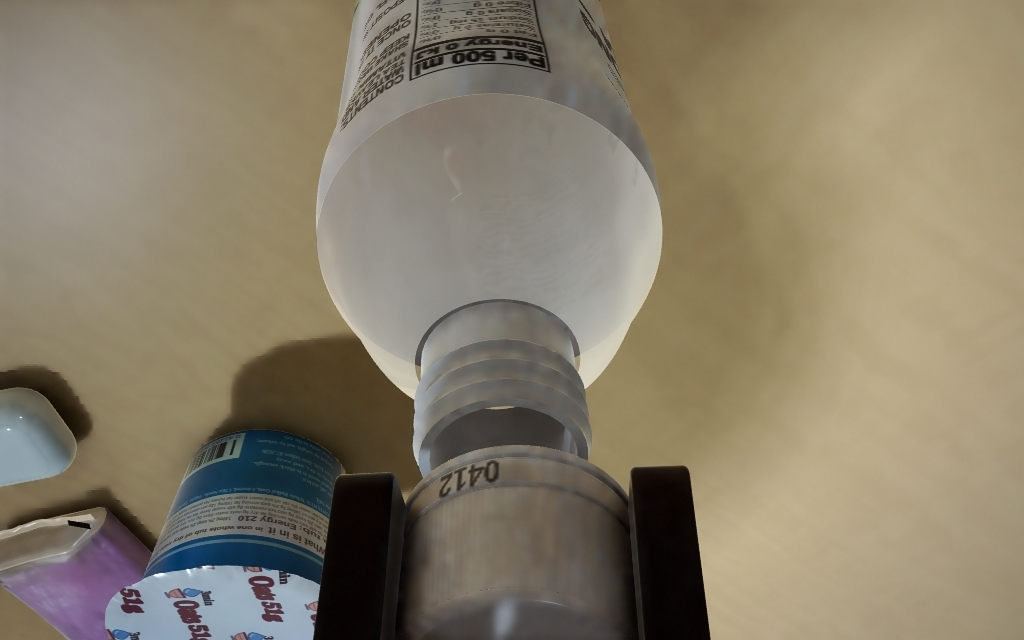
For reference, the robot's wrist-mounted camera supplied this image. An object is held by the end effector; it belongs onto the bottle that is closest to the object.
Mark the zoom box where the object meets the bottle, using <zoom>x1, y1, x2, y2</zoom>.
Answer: <zoom>310, 260, 690, 640</zoom>
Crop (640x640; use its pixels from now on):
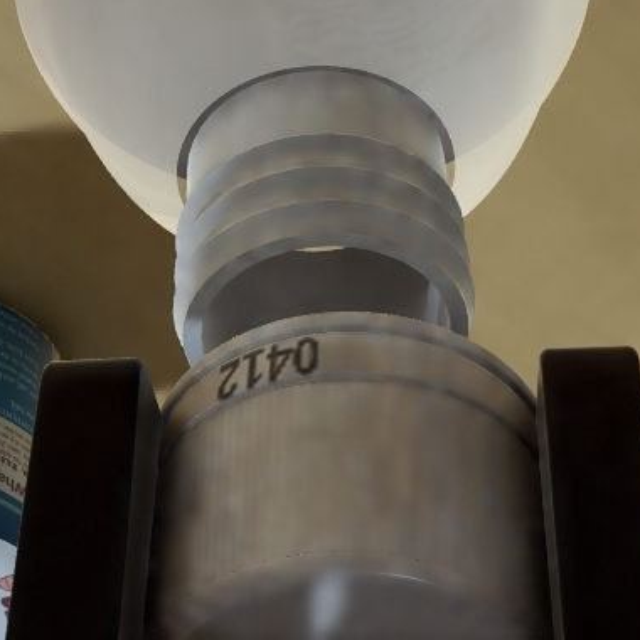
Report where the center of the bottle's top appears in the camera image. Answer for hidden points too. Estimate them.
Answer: (326, 335)
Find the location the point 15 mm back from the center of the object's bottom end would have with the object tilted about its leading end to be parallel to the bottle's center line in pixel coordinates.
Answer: (363, 620)
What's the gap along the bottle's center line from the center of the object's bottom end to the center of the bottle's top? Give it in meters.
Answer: 0.0133 m
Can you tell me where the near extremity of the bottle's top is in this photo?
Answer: (318, 231)
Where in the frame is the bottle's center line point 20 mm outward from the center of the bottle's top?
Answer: (337, 526)
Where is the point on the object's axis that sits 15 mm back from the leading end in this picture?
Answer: (349, 610)
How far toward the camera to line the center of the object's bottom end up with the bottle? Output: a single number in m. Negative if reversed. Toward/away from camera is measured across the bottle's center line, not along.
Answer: +0.0001
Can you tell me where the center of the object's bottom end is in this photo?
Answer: (352, 458)
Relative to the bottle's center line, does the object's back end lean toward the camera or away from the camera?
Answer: Toward
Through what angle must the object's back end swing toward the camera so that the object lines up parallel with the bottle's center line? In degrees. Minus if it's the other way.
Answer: -5
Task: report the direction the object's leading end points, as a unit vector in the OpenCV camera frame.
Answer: [0.02, -0.57, 0.82]
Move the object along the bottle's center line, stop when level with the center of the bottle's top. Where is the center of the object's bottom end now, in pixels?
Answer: (343, 335)
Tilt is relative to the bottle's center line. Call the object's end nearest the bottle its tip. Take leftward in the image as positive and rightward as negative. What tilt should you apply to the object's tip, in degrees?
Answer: 4°
